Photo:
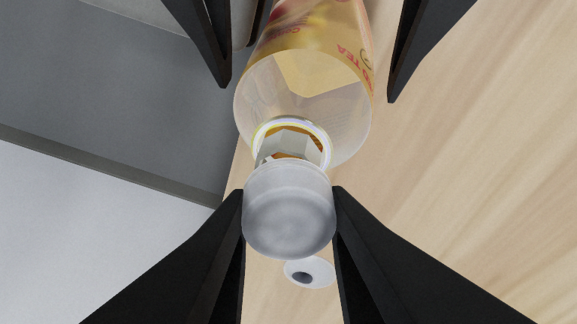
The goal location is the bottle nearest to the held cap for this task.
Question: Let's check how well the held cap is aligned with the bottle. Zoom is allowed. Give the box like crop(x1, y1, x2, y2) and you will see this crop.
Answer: crop(210, 140, 370, 300)
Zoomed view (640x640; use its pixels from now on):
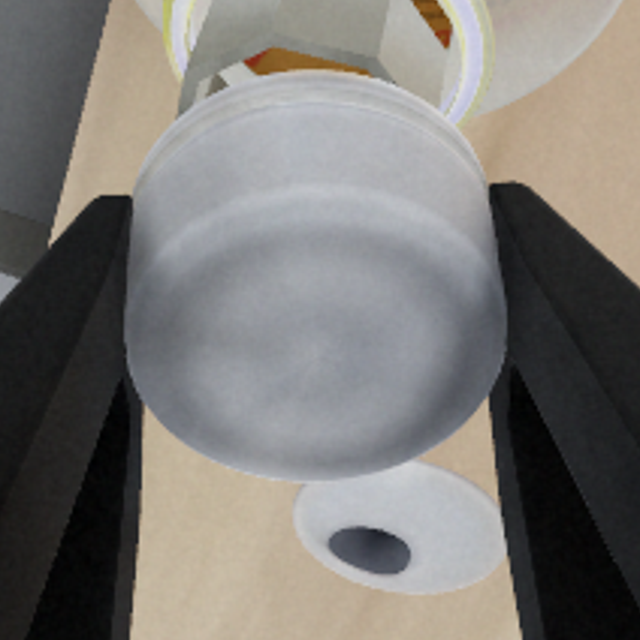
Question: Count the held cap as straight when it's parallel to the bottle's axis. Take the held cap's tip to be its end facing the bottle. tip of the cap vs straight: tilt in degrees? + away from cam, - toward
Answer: +8°
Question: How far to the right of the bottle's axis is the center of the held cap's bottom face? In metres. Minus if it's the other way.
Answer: 0.0026
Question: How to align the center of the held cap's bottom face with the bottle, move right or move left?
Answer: left
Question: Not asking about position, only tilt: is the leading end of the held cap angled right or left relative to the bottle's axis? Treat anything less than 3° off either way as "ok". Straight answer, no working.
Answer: left
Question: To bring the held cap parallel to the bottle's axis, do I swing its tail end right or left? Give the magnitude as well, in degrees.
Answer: 10° left
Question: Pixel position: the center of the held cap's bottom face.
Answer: [310, 223]
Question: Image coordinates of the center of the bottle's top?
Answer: [299, 143]
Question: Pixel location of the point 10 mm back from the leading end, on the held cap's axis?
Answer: [314, 301]
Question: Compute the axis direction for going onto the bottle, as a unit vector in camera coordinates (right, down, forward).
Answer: [0.16, -0.60, 0.79]
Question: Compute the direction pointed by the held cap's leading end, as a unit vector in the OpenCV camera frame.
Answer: [-0.03, -0.53, 0.85]
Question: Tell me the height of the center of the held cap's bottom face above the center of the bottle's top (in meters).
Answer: 0.0095
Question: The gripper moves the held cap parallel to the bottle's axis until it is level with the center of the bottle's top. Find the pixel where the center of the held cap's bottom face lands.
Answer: [328, 150]
